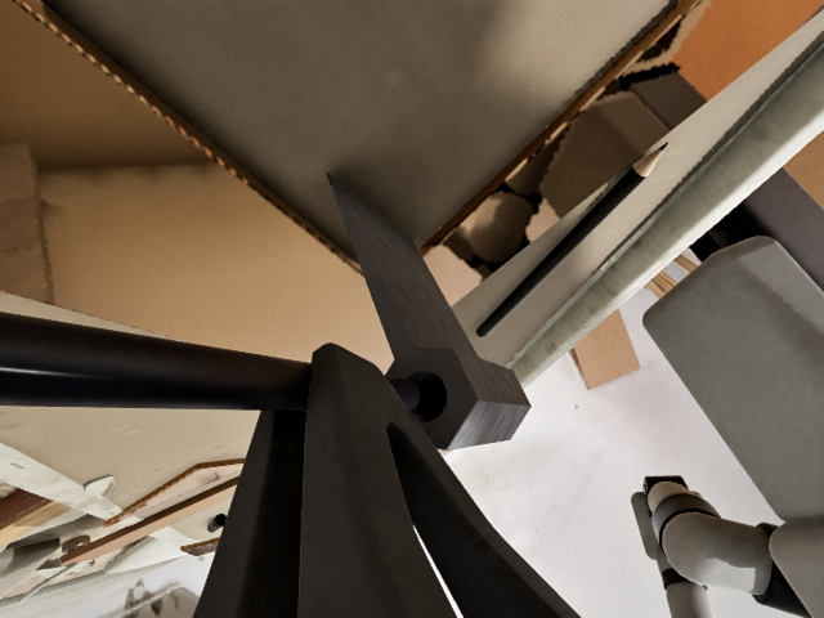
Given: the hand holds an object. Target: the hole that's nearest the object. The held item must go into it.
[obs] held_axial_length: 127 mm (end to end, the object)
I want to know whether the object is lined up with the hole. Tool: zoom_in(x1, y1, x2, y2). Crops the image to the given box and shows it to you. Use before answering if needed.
zoom_in(340, 310, 470, 440)
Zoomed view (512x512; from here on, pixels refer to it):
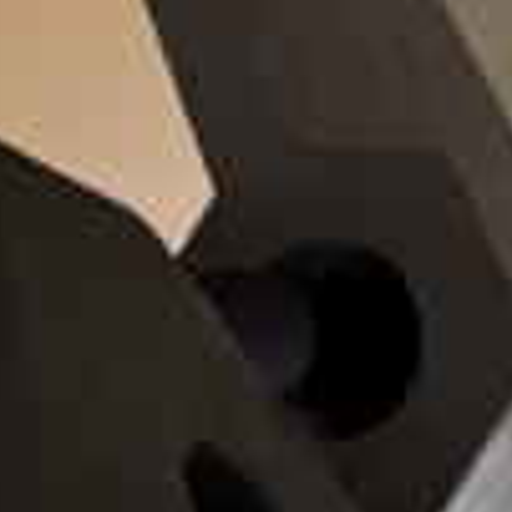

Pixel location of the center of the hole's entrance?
(327, 339)

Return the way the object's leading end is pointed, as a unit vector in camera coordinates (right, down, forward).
[0.41, 0.20, 0.89]

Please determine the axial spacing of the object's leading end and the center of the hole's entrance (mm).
2.2

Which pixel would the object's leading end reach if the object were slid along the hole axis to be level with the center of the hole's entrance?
(280, 339)

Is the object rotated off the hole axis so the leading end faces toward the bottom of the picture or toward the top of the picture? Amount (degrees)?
0°

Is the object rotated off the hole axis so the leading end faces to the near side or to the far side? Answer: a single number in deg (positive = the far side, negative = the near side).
0

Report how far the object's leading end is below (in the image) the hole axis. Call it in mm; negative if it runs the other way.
+0.3

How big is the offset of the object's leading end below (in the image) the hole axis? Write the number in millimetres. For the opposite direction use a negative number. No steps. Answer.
+0.3

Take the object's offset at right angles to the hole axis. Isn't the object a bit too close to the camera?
No

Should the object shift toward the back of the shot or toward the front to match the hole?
Toward the front
